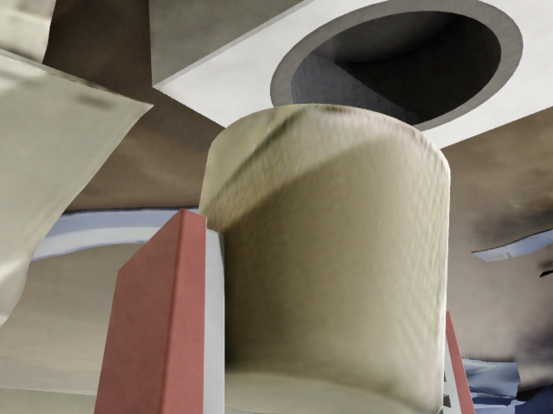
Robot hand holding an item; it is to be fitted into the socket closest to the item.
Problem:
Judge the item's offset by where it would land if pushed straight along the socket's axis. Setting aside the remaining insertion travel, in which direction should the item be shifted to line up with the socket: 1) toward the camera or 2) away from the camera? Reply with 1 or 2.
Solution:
2

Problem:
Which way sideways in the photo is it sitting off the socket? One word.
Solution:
left

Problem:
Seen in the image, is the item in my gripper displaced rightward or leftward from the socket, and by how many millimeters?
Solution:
Leftward, 13.4 mm

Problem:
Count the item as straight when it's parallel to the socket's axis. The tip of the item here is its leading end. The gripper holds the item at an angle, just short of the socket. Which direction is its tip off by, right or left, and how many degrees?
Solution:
Right, 12.0 degrees

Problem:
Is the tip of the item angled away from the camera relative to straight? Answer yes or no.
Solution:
yes

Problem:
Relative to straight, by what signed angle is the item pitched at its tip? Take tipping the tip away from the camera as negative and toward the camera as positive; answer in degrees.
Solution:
-3.7°
